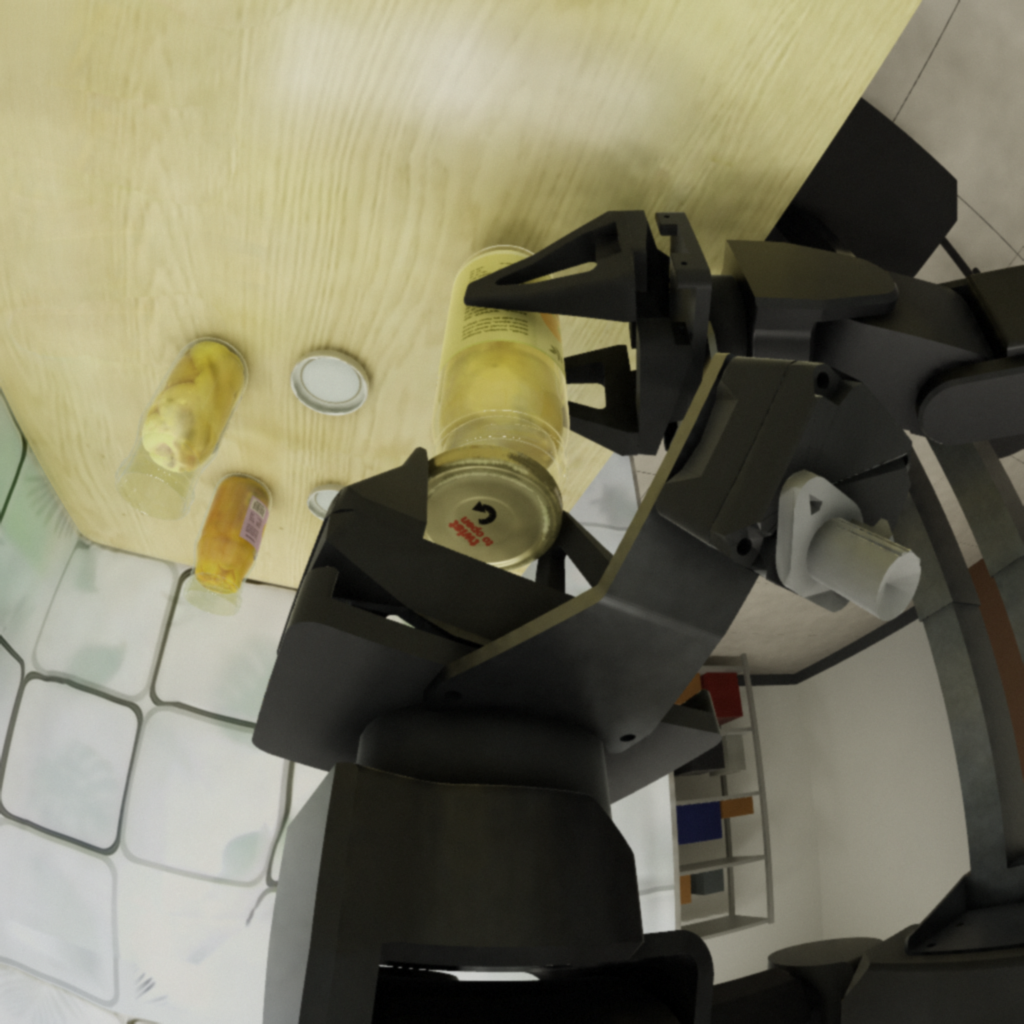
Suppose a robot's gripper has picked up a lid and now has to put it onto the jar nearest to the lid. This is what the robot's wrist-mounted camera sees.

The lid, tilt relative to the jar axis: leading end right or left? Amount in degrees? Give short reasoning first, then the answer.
Leading end at [484, 507]
10 mm back along its center line: [482, 526]
If it were straight, that would be at [483, 531]
The difference has a component of 0.5 px left
At about 2.88 px/mm, that's 0.5 / 2.88 = 0.2 mm
Its back end leans asin(0.2 / 10) = 1° that way, so its leading end points right
So: right, 1 degree
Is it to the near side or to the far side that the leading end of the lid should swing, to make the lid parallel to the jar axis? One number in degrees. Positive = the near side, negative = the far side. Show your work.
Leading end at [484, 507]
10 mm back along its center line: [482, 526]
If it were straight, that would be at [483, 531]
The difference has a component of 3.5 px to the near side
At about 1.55 px/mm, that's 3.5 / 1.55 = 2.3 mm
Its back end leans asin(2.3 / 10) = 13° that way, so its leading end points to the far side
So: 13
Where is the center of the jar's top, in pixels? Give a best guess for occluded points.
[499, 481]
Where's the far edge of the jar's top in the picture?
[497, 519]
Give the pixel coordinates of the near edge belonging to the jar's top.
[501, 434]
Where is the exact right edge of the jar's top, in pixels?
[566, 483]
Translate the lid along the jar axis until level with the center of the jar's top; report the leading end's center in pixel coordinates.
[485, 480]
